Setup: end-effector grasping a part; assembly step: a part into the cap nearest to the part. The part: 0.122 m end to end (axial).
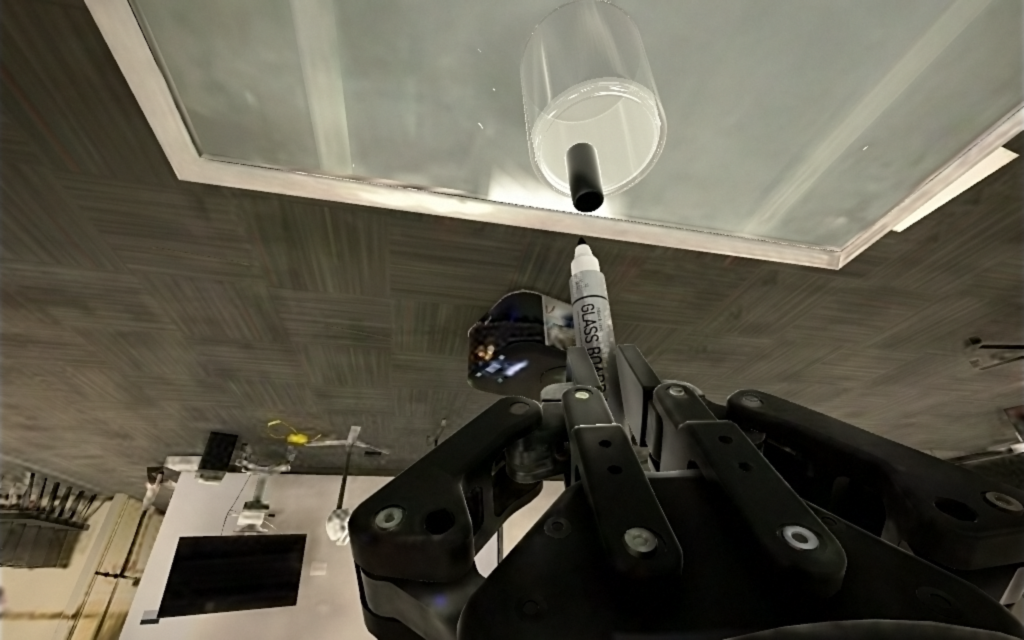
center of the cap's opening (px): (588, 201)
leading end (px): (581, 237)
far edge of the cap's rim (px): (589, 211)
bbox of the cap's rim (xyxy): [575, 191, 601, 211]
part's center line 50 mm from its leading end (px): (593, 331)
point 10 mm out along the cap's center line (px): (590, 215)
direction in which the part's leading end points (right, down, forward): [-0.03, -0.87, 0.49]
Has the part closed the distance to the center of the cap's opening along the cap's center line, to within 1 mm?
no
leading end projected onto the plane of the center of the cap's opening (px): (574, 194)
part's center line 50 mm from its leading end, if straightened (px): (594, 328)
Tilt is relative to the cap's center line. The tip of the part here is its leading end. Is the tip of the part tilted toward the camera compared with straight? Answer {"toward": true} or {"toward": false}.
{"toward": true}
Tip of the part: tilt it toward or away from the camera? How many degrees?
Away, 3°
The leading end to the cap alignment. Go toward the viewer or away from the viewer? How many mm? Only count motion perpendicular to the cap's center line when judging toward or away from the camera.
away, 7 mm
